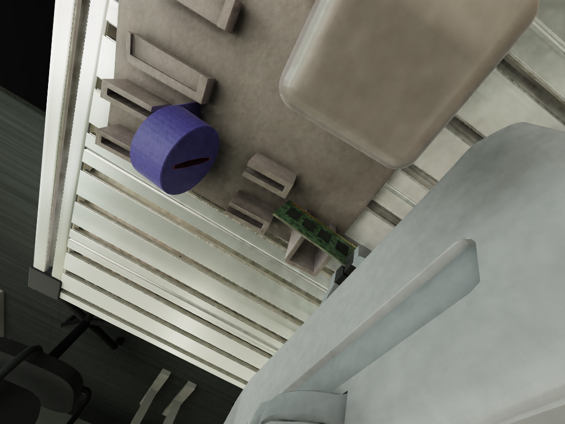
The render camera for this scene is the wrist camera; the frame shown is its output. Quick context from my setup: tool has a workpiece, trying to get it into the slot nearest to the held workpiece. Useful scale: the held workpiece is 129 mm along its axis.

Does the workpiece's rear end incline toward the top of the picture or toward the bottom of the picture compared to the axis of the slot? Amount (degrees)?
0.1° down

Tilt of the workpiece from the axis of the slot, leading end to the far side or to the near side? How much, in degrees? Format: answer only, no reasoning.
0.4° to the near side

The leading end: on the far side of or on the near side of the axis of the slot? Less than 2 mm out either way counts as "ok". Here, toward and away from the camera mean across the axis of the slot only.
far side

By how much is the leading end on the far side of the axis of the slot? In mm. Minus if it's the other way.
23

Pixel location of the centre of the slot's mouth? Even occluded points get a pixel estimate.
(193, 162)

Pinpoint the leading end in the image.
(281, 206)

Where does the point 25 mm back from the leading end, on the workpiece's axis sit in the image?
(309, 226)

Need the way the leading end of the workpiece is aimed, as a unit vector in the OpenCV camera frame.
[-0.81, -0.58, 0.11]

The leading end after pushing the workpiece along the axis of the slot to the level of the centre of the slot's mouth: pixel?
(214, 159)

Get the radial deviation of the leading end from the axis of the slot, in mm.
25
